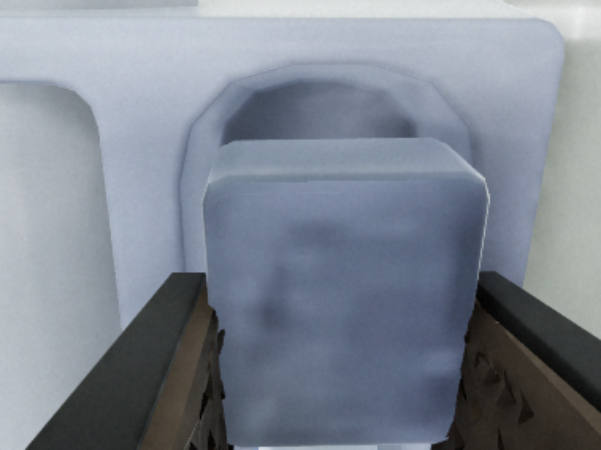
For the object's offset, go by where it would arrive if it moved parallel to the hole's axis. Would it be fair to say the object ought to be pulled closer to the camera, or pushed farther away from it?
pulled

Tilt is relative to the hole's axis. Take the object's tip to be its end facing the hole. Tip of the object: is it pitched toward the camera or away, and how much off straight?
Toward, 3°
